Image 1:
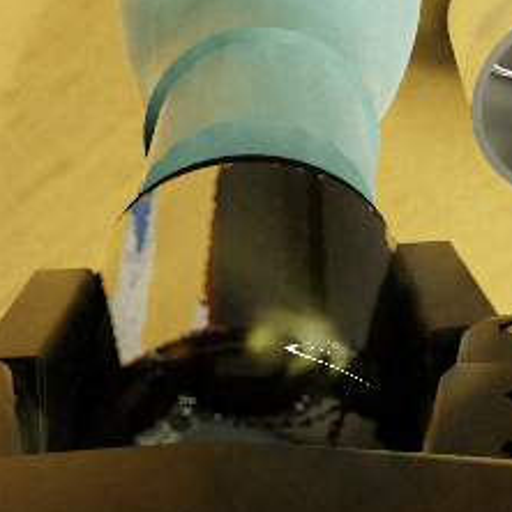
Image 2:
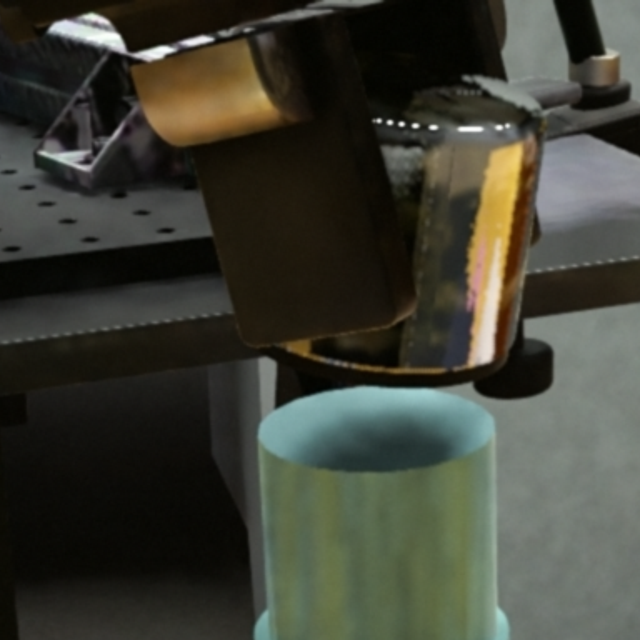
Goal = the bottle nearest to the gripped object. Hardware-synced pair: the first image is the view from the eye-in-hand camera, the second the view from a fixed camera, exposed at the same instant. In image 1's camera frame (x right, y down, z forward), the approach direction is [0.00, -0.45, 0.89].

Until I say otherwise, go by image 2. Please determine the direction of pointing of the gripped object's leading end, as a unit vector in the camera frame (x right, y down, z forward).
[-0.12, 0.90, 0.42]

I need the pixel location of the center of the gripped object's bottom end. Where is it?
(372, 337)

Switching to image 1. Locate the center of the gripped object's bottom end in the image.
(251, 278)

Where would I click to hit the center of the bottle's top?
(255, 232)

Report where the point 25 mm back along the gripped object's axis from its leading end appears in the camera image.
(249, 420)

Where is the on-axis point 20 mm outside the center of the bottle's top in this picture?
(251, 311)

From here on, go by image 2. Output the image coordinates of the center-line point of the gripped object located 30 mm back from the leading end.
(397, 117)

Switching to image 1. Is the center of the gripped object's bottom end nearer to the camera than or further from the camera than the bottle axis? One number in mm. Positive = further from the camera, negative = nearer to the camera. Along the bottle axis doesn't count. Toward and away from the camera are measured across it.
-0.2

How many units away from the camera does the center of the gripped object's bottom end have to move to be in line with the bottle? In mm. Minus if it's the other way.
0.2

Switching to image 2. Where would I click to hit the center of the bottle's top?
(376, 425)

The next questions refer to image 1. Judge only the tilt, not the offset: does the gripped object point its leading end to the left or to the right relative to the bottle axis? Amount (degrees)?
Left, 1°

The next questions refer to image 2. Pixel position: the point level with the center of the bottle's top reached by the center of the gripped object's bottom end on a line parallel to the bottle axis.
(374, 425)

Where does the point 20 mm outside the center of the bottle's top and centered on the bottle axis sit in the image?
(373, 283)

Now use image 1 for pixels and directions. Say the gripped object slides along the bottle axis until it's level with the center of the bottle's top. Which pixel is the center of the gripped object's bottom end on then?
(254, 231)

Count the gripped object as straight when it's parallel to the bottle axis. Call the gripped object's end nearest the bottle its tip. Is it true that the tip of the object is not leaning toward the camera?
No

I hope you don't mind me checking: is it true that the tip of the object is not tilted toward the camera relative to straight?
No

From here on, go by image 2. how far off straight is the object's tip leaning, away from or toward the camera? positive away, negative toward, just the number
+3°

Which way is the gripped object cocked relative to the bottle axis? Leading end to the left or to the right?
Left

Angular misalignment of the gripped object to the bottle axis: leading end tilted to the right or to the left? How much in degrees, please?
Left, 7°

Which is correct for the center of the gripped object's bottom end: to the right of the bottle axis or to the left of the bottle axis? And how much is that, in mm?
Left, 0.3 mm
